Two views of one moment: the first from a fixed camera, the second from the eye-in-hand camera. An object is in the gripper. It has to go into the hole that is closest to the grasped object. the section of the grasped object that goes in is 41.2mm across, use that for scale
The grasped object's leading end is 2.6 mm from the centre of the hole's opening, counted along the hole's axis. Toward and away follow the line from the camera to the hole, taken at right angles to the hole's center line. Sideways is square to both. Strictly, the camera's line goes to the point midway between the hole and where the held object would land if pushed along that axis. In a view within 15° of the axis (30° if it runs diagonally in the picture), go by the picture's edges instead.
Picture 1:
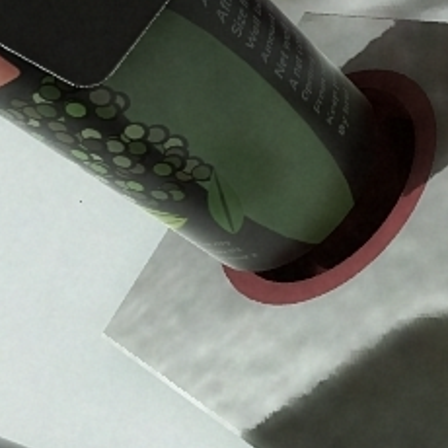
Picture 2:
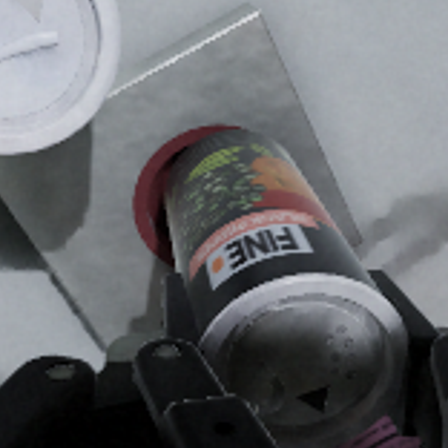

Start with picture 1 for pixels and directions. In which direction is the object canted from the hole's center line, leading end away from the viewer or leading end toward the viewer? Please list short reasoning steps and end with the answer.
If it were straight, the object would be seen about 54° from end-on
It's seen about 53° from end-on
Its back end leans 54 - 53 = 1° toward the viewer, so its leading end points away from the viewer
=> away
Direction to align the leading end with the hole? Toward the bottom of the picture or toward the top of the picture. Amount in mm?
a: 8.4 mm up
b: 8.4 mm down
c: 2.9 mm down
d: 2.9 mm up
d
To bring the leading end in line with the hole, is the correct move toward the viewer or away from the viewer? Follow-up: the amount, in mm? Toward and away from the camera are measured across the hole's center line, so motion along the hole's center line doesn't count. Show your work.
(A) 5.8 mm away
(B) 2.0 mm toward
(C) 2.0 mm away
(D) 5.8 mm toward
Picture 1: leading end at [287, 173], hole at [319, 180]
Picture 2: leading end at [232, 193], hole at [214, 203]
Let g be the gap along the axis, d the offset away from picture 1's camera, and s the offset downward in picture 1
s ≈ 2.9 mm
In picture 1 it looks 5.5 mm out along the axis: 0.79 g + 0.61 d - 0.01 s = 5.5
In picture 2 it looks 6.1 mm across the axis (right is positive): 0.99 d + 0.14 s = 6.1
Solving: g = 2.6 mm, d = 5.8 mm
=> D
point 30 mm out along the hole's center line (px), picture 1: [208, 86]
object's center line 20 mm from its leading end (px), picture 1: [216, 115]
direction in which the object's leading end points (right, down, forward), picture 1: [0.56, 0.47, 0.68]
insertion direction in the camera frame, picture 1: [0.58, 0.48, 0.65]
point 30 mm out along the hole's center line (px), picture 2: [232, 247]
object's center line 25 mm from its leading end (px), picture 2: [246, 230]
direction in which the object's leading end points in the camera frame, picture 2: [-0.06, -0.43, 0.90]
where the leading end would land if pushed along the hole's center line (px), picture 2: [230, 190]
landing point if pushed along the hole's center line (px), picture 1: [296, 181]
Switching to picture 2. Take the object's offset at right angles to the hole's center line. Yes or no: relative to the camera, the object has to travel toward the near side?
No
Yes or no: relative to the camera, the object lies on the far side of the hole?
No
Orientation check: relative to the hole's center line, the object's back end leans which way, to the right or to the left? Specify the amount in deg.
2° left
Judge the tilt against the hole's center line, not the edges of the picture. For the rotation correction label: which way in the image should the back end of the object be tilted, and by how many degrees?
Right, 2°
